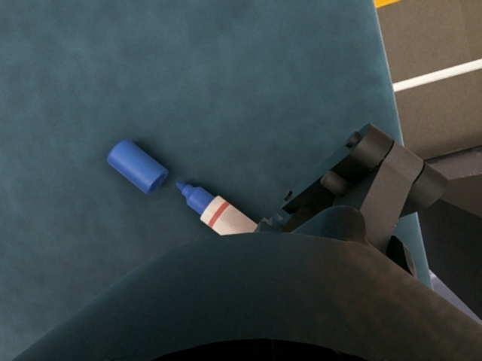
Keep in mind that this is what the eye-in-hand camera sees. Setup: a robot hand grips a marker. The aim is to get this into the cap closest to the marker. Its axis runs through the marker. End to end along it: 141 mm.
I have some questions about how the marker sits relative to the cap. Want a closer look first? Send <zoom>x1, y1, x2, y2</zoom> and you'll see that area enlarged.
<zoom>130, 140, 230, 240</zoom>
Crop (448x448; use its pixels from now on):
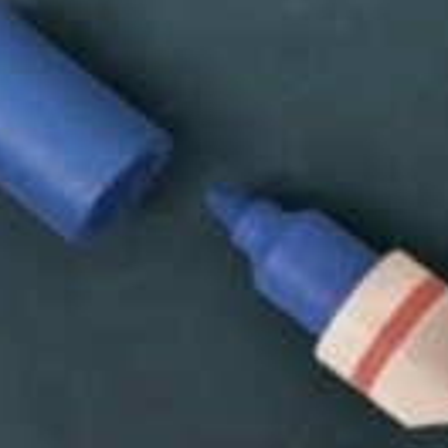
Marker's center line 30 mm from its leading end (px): (383, 322)
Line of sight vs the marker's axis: 73 degrees
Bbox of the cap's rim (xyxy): [88, 151, 159, 232]
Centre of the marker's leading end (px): (210, 190)
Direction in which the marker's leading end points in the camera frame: [-0.80, -0.59, 0.13]

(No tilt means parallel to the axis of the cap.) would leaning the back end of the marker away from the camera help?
yes

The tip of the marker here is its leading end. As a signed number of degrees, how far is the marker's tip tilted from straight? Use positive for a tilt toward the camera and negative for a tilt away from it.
-7°

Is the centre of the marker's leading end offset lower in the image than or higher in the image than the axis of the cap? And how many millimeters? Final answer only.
Higher, 7 mm

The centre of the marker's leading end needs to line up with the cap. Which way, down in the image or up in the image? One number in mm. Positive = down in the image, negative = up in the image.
7
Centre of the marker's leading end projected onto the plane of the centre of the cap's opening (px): (162, 152)
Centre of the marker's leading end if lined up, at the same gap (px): (172, 231)
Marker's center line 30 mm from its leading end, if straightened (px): (381, 328)
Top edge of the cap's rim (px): (159, 152)

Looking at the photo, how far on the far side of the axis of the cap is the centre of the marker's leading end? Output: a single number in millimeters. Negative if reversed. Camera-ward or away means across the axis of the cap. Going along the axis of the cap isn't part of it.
1
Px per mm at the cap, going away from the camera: 1.7
